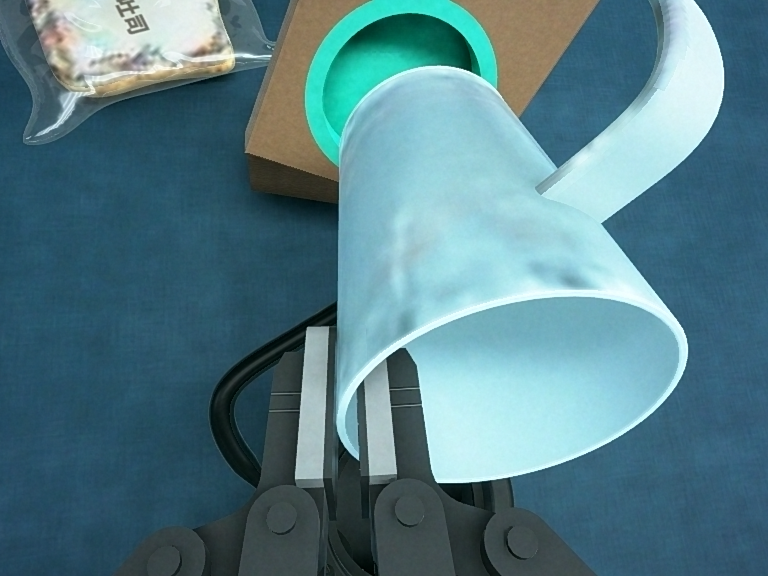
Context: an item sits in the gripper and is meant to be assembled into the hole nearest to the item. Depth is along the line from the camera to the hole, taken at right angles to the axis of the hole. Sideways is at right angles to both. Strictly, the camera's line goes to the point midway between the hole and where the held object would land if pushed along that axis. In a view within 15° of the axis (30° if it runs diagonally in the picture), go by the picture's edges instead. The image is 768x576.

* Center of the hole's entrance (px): [403, 100]
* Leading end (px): [426, 152]
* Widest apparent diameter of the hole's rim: 167 px
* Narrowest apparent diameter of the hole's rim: 148 px
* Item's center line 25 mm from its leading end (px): [439, 193]
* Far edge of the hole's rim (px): [431, 161]
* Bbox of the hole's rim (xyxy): [322, 13, 480, 170]
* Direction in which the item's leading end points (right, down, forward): [-0.12, -0.72, 0.68]
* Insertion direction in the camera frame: [-0.19, -0.70, 0.69]
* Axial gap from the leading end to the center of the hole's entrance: 34 mm
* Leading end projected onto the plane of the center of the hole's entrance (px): [405, 108]
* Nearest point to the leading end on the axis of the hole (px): [423, 143]
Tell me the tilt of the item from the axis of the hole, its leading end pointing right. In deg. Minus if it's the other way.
+4
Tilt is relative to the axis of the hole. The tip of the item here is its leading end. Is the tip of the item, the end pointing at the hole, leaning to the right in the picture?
Yes
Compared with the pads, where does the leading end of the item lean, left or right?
Left
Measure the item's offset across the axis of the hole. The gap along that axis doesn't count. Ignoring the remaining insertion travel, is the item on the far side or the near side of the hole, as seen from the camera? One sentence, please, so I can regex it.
It is on the far side.
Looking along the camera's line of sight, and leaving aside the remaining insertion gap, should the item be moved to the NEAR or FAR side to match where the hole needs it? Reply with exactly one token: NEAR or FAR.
NEAR
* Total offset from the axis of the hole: 4 mm
